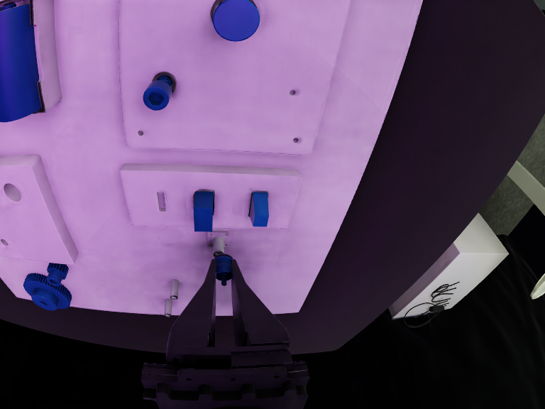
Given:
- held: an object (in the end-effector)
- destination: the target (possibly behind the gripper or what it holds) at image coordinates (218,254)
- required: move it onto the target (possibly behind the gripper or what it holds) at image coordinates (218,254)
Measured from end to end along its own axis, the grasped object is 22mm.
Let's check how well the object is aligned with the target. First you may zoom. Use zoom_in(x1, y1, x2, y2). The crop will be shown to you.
zoom_in(180, 210, 280, 310)
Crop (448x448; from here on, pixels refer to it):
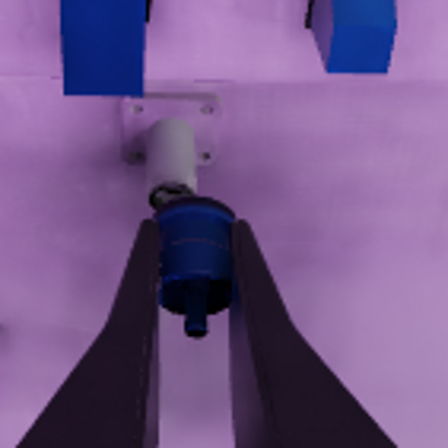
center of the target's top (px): (172, 200)
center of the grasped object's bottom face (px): (193, 220)
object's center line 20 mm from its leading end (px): (196, 323)
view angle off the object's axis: 53 degrees
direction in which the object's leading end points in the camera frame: [-0.13, -0.66, 0.74]
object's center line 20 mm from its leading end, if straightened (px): (198, 323)
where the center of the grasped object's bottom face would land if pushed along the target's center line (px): (192, 181)
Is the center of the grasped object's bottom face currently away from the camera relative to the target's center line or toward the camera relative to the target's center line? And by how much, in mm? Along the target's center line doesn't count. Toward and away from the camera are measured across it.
toward, 5.1 mm
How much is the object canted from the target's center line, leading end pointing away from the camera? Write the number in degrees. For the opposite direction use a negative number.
0
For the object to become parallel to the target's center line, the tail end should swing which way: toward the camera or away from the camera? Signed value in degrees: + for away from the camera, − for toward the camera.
0
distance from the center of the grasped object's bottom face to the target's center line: 6.2 mm
